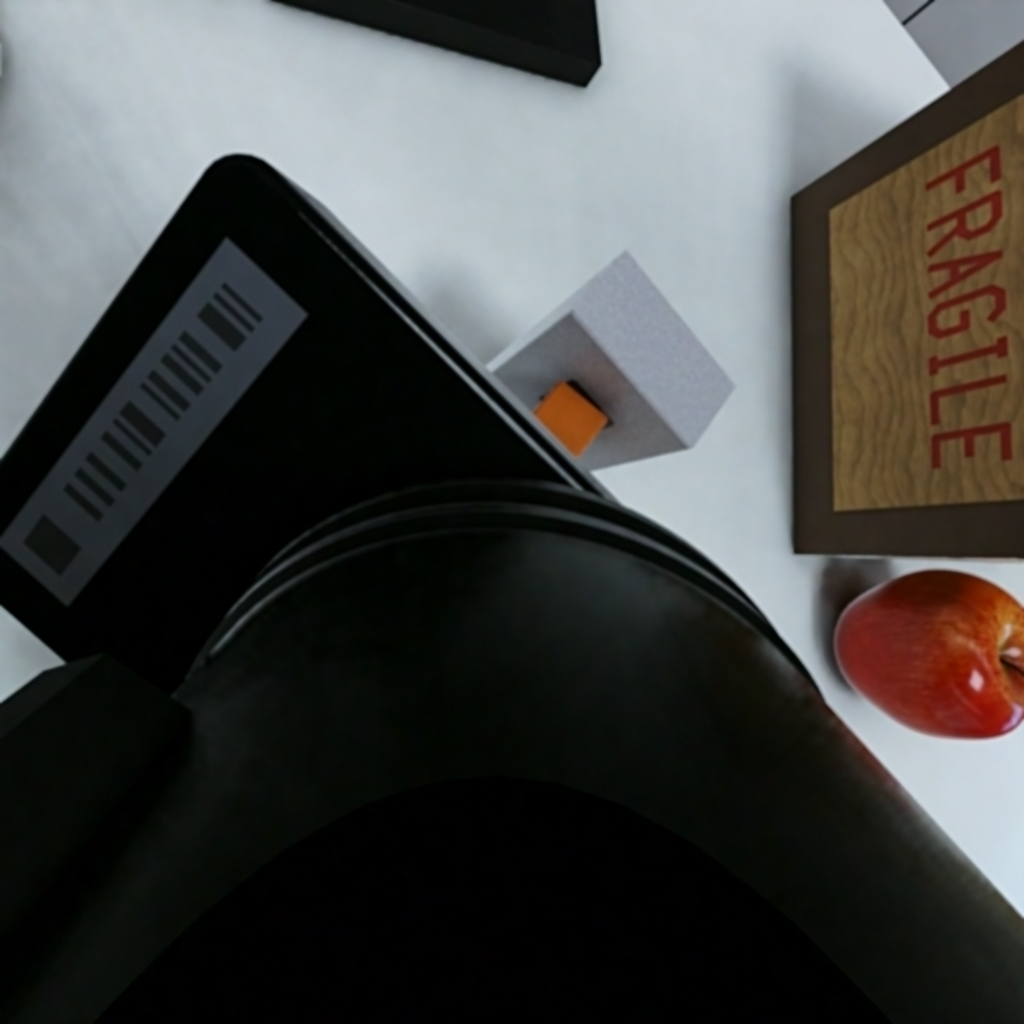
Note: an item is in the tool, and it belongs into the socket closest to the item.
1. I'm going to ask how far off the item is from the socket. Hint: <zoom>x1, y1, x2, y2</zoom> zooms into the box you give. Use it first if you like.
<zoom>510, 340, 670, 500</zoom>
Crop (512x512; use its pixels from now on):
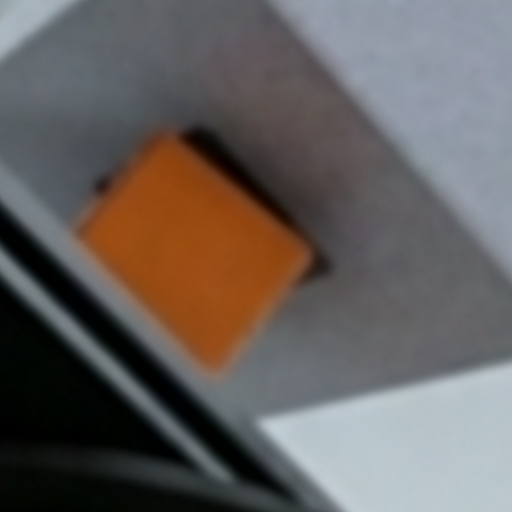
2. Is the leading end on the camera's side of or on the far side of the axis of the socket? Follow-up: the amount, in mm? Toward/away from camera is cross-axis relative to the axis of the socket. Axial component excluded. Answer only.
camera's side, 2.9 mm
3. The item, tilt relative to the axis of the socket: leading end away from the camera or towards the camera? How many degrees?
towards, 2°
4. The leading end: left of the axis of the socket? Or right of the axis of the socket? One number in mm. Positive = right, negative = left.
0.2
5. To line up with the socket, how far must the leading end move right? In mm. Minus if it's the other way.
-0.2
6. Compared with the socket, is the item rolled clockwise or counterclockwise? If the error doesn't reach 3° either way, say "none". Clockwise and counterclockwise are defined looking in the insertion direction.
counterclockwise
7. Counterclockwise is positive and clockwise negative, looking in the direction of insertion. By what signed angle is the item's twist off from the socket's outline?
+15°
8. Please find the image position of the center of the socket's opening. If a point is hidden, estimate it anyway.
(208, 225)
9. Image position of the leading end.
(206, 231)
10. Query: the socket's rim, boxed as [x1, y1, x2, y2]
[89, 121, 339, 315]
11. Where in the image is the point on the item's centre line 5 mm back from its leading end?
(172, 273)
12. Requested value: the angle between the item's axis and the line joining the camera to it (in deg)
62°
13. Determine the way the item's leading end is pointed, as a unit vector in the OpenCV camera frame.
[0.60, -0.75, 0.28]
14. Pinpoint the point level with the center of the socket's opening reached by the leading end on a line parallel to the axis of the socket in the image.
(221, 213)
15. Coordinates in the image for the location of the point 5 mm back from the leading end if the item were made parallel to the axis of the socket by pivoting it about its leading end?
(172, 272)
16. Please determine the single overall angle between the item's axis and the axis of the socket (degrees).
2°
